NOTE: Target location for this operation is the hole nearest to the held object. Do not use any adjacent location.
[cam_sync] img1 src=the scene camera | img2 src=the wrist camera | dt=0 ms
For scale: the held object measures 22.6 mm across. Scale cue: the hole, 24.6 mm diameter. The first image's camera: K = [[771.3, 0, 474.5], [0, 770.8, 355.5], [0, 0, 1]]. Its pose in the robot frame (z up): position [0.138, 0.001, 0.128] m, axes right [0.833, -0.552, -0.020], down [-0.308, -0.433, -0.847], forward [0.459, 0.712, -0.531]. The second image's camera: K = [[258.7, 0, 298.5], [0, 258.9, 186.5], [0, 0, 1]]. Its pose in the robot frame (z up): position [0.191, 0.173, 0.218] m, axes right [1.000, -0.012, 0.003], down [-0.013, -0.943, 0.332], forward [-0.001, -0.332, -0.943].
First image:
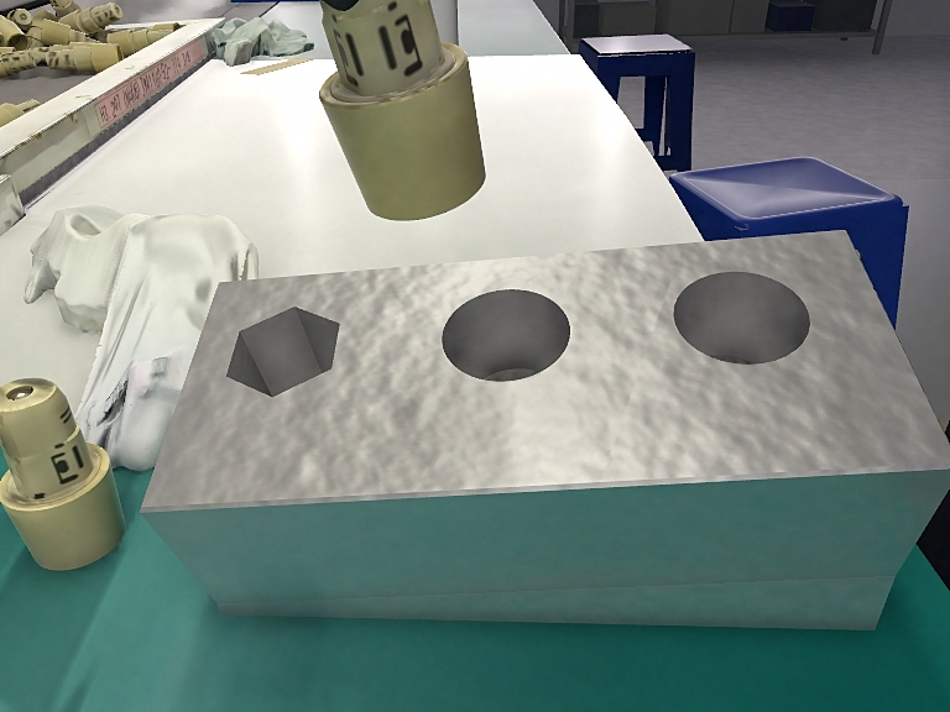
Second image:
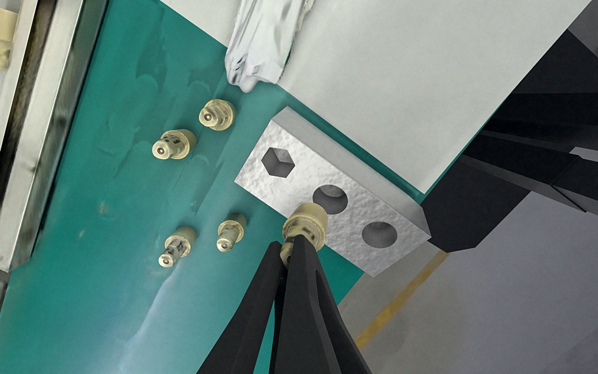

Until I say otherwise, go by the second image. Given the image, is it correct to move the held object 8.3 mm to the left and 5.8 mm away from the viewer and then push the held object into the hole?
No. That move goes the wrong way. Tilt the held object's tail end 3° to the right and 8° away from the viewer, pivoting on its leading end. Shift the held object 8.3 mm to the right and 5.8 mm away from the viewer. Then slide it straight in.
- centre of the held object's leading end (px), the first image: [426, 188]
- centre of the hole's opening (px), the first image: [505, 332]
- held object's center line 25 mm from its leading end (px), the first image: [381, 34]
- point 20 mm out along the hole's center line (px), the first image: [494, 253]
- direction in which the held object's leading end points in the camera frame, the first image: [0.22, 0.74, 0.64]
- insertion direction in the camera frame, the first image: [0.12, 0.67, 0.74]
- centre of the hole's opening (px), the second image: [329, 200]
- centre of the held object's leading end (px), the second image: [311, 217]
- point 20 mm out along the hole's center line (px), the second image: [325, 216]
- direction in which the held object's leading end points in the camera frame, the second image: [0.24, -0.34, 0.91]
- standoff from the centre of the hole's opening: 32.9 mm
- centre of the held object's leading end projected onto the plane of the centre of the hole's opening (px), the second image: [320, 189]
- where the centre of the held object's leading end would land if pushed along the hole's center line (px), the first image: [454, 328]
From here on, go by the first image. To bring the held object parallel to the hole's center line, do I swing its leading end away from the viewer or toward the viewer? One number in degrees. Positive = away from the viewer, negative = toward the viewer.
7
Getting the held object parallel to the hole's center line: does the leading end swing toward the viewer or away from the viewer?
away
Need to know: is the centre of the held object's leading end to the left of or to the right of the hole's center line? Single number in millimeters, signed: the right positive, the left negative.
-9.5
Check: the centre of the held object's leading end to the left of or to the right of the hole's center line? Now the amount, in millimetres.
left, 9.5 mm
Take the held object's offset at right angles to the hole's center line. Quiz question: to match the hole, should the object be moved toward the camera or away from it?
Toward it
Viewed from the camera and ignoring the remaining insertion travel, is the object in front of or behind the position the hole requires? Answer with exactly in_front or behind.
behind
